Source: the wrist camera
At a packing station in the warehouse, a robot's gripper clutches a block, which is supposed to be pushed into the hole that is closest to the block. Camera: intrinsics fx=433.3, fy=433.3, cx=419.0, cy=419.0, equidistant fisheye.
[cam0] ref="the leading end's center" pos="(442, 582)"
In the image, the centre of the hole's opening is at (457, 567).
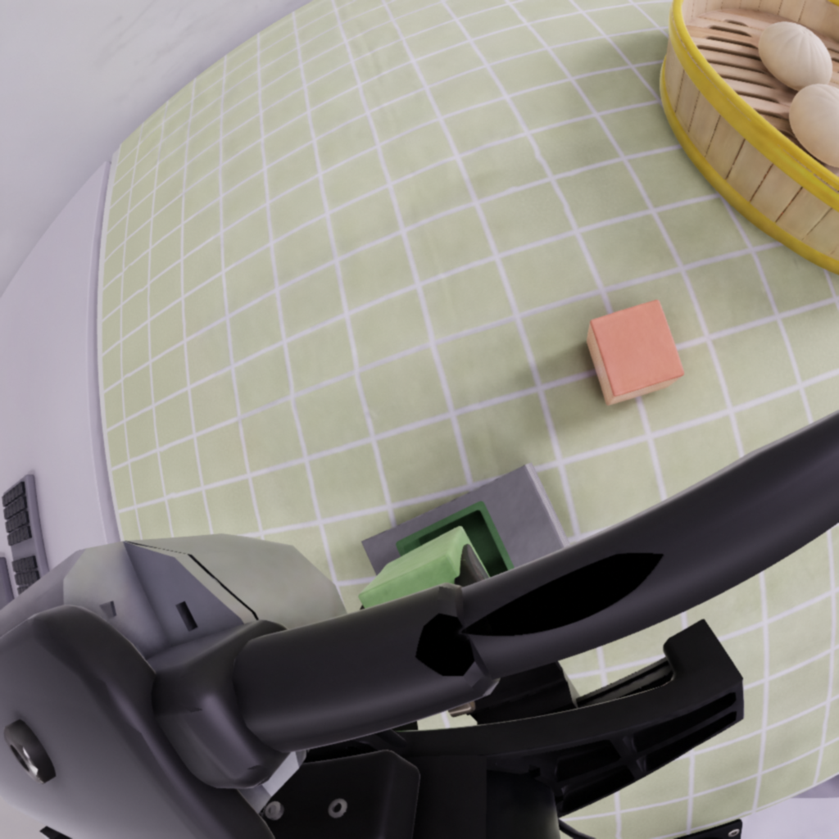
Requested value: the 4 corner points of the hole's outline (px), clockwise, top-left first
(400, 544), (479, 509), (517, 590), (436, 620)
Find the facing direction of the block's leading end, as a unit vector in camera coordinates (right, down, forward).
[0.23, 0.02, 0.97]
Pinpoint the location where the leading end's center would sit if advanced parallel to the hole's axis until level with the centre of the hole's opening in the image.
(456, 568)
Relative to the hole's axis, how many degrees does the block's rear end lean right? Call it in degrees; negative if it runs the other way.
6.0
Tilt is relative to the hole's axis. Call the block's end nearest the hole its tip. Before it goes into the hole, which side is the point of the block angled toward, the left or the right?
It's angled toward the left.
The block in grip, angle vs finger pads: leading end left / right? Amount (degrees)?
Hard to tell from this view: somewhere between 18.0° left and 48.0° right. A closer look or another angle would help.
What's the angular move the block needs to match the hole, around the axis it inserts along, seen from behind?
2.4 degrees clockwise
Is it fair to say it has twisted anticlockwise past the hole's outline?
Yes
